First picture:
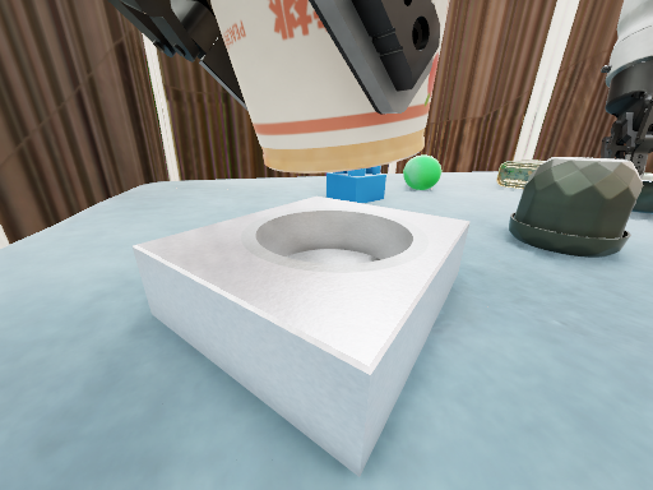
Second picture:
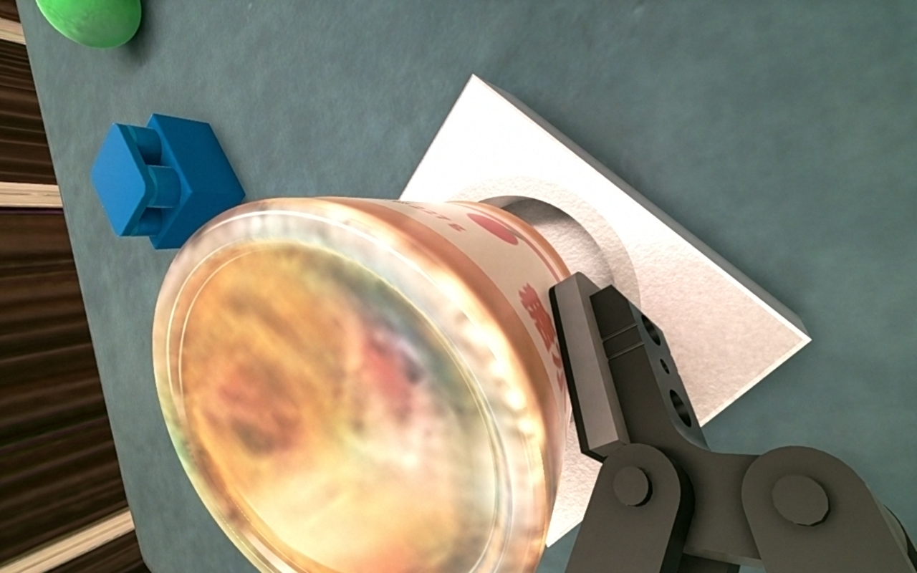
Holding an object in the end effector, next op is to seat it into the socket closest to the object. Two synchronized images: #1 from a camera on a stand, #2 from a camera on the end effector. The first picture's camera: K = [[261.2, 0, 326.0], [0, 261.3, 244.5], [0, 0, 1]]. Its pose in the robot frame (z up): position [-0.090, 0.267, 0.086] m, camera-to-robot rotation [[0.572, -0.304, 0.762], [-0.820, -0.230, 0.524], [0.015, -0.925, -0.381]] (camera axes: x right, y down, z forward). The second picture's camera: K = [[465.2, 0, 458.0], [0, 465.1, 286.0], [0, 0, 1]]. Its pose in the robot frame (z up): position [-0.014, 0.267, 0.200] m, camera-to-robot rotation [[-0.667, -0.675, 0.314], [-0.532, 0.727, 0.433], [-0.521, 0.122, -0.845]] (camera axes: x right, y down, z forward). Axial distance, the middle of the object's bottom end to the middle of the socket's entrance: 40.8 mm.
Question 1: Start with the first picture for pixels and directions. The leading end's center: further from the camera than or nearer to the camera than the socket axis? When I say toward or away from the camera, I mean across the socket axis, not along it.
Nearer

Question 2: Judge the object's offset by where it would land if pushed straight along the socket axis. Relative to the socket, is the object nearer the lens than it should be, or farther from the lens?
Nearer

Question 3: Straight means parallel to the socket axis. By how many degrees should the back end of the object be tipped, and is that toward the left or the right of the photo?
7°, toward the right.

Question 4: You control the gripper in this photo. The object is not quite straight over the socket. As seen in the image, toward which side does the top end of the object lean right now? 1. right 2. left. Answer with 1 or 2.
2

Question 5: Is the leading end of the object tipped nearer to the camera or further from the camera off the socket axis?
Further
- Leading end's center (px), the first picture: x=342, y=152
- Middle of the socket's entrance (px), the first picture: x=334, y=229
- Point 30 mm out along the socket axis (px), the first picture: x=335, y=174
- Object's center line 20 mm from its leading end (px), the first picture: x=338, y=105
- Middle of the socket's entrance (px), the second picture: x=506, y=305
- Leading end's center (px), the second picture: x=464, y=320
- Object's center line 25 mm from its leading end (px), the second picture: x=425, y=351
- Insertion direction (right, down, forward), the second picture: [0.52, -0.12, 0.84]
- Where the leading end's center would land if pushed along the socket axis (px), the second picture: x=518, y=301
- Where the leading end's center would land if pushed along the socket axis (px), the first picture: x=339, y=233
